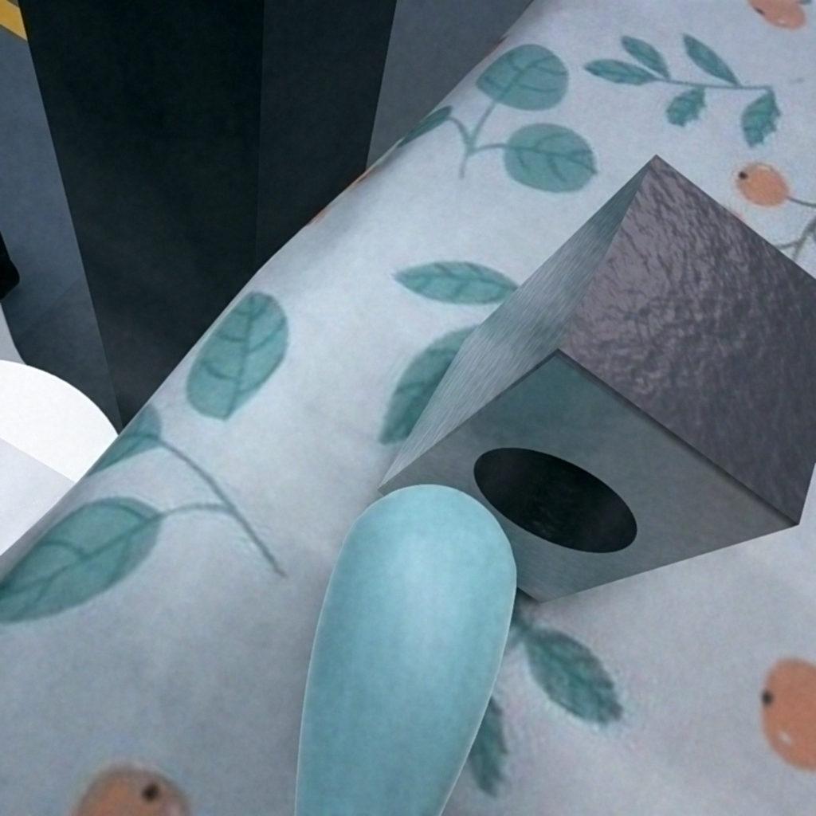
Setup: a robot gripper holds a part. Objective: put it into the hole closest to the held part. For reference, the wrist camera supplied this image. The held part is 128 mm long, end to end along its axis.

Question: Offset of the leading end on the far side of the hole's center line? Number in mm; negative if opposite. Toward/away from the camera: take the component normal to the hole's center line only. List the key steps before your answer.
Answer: Leading end at [449, 493], hole at [552, 502]
Gap along the axis ≈ 9.4 mm
Pushed straight in, it lands at [469, 454]
Its miss has a component of 6.5 px toward the camera
Scale that way ≈ 2.56 px/mm
Offset = 6.5 / 2.56 = 2.5 mm
Answer: -2.5

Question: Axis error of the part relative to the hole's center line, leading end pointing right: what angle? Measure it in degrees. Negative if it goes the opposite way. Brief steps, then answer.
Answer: Leading end at [449, 493]
50 mm back along its center line: [371, 774]
If it were straight, that would be at [314, 746]
The difference has a component of 63.6 px right
At about 6.41 px/mm, that's 63.6 / 6.41 = 9.9 mm
Its tail end leans asin(9.9 / 50) = 11° that way, so its leading end points left
Answer: -11

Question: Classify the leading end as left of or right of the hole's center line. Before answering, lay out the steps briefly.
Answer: Leading end at [449, 493], hole at [552, 502]
Gap along the axis ≈ 9.4 mm
Pushed straight in, it lands at [469, 454]
Its miss has a component of 95.6 px left
Scale that way ≈ 5.29 px/mm
Offset = 95.6 / 5.29 = 18.1 mm
Answer: left

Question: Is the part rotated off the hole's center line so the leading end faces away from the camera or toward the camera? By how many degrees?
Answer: toward, 4 degrees
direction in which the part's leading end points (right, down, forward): [0.27, -0.84, 0.47]
